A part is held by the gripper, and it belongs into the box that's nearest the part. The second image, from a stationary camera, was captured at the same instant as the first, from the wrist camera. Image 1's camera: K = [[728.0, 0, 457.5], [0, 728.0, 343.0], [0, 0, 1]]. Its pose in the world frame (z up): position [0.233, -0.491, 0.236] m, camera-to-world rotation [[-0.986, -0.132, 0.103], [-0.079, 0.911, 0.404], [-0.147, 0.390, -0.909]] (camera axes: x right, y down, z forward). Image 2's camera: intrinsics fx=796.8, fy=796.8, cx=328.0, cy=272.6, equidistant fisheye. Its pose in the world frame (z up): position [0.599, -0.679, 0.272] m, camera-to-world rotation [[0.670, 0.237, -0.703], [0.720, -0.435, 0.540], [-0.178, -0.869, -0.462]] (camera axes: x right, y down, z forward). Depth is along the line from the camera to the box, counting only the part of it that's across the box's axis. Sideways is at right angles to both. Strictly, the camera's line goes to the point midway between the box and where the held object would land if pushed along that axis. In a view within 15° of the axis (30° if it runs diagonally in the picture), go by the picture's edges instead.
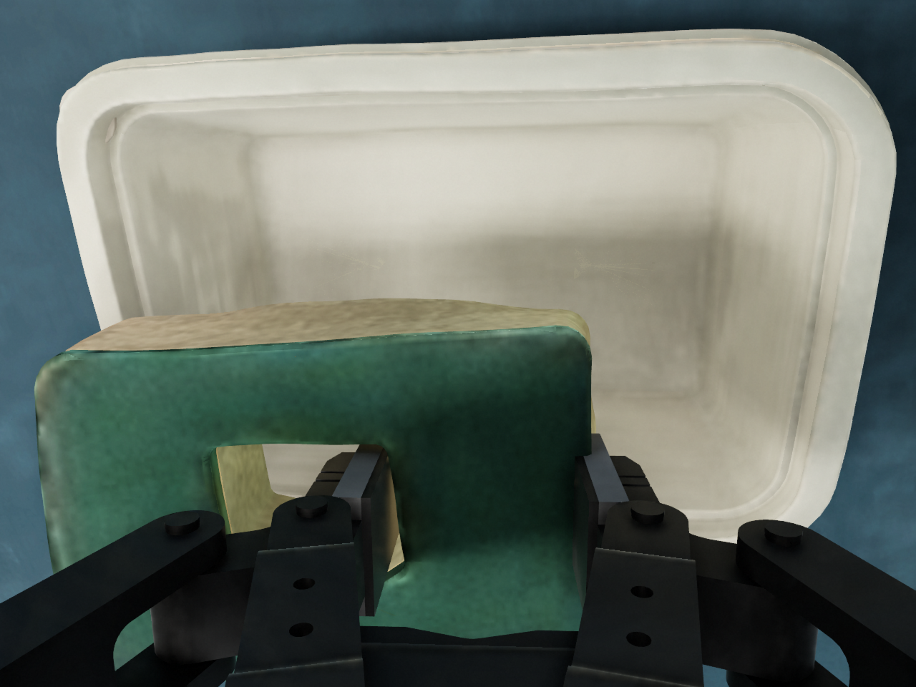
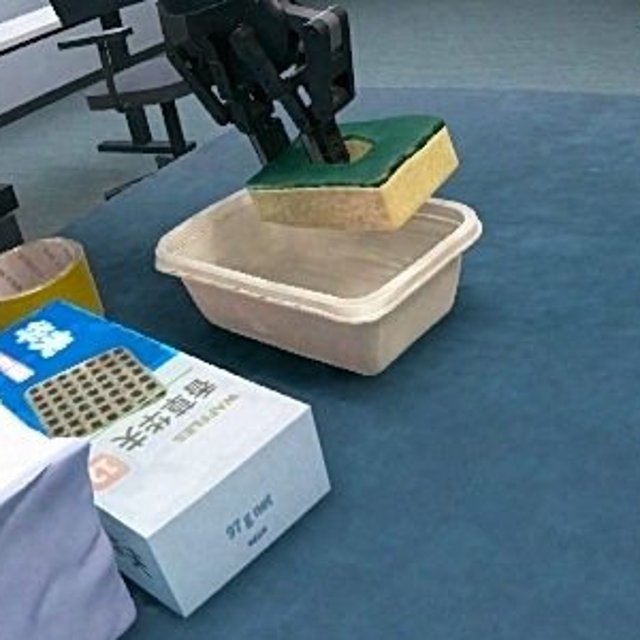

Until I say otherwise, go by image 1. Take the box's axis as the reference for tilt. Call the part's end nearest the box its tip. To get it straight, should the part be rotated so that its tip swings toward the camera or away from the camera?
Toward the camera

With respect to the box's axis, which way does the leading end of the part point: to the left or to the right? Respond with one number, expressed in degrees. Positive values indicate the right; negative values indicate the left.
0

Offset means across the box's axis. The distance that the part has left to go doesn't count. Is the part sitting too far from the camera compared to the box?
Yes

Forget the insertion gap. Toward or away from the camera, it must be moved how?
Toward the camera
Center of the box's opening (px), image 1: (449, 335)
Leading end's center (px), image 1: (354, 453)
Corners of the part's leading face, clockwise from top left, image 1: (103, 300), (598, 296), (590, 599), (138, 593)
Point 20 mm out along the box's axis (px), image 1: (434, 371)
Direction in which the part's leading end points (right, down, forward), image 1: [0.05, -0.21, 0.98]
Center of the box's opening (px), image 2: (307, 231)
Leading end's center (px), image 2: (354, 193)
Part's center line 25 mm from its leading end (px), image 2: (338, 157)
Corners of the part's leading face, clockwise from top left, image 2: (252, 224), (323, 160), (463, 161), (394, 237)
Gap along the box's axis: 17 mm
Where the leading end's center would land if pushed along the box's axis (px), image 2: (359, 219)
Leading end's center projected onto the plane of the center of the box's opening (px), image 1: (372, 418)
